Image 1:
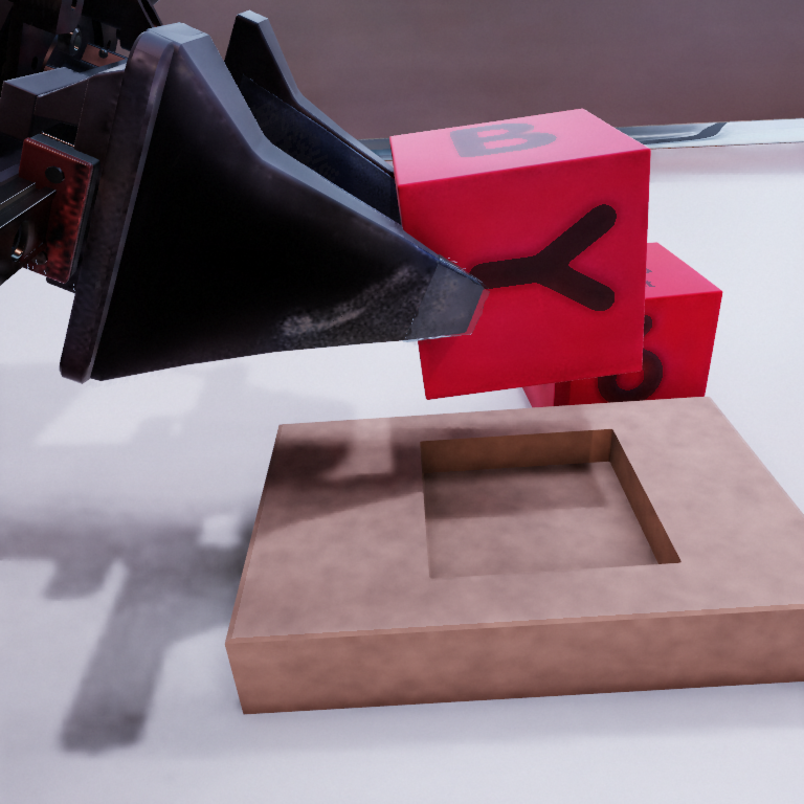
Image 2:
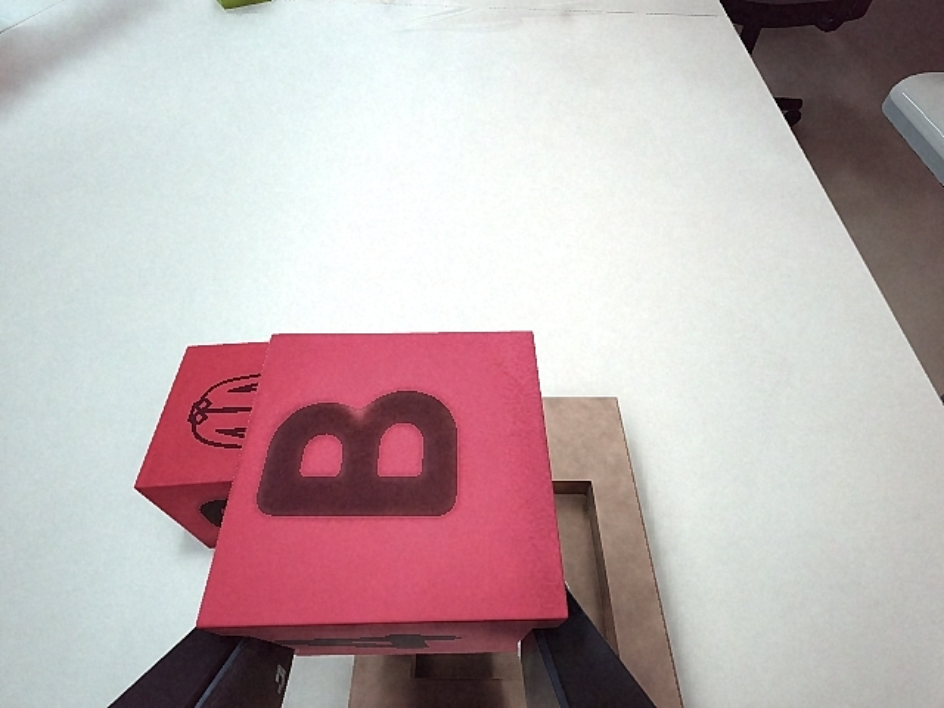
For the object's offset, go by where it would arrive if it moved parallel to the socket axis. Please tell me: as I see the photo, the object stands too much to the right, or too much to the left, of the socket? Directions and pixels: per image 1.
Too much to the left

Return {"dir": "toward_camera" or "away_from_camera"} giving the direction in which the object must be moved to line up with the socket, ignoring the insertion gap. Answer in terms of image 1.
{"dir": "toward_camera"}

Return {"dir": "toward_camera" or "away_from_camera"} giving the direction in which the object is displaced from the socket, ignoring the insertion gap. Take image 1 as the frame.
{"dir": "away_from_camera"}

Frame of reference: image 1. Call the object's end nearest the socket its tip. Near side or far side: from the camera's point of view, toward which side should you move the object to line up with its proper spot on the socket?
Near side

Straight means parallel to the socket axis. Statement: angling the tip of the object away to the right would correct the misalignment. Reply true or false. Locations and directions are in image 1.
false

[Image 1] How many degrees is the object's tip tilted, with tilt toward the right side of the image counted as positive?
3°
